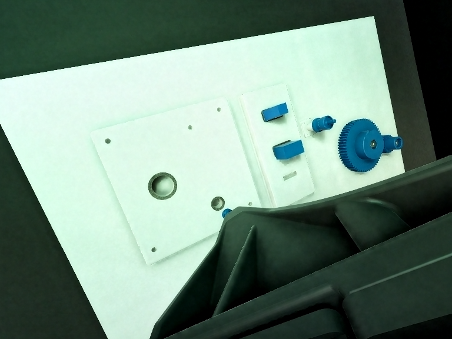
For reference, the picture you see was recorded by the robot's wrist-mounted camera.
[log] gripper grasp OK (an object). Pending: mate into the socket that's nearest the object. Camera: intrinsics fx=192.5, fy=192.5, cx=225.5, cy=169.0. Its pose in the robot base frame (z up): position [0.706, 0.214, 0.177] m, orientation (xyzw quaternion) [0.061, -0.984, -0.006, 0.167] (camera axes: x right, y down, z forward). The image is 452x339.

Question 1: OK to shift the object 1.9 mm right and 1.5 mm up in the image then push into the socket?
Yes. It's already straight, so go ahead.
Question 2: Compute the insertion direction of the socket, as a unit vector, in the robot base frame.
[0.00, 0.00, -1.00]
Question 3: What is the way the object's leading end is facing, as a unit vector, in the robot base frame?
[0.00, -0.02, -1.00]
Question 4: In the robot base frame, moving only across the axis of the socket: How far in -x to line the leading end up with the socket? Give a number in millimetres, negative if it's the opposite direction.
+1.7
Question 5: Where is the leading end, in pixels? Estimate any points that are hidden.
[227, 213]
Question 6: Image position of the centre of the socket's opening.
[218, 203]
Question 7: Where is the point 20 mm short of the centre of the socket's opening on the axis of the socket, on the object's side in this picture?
[225, 208]
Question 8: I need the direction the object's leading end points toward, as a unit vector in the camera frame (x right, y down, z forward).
[-0.32, -0.05, 0.95]
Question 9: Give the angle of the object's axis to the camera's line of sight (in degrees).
25 deg
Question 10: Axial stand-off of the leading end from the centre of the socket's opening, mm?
Can't tell exactly from this far: about 14 to 32 mm. A closer look would help.
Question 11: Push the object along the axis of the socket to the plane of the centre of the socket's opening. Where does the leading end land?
[216, 205]
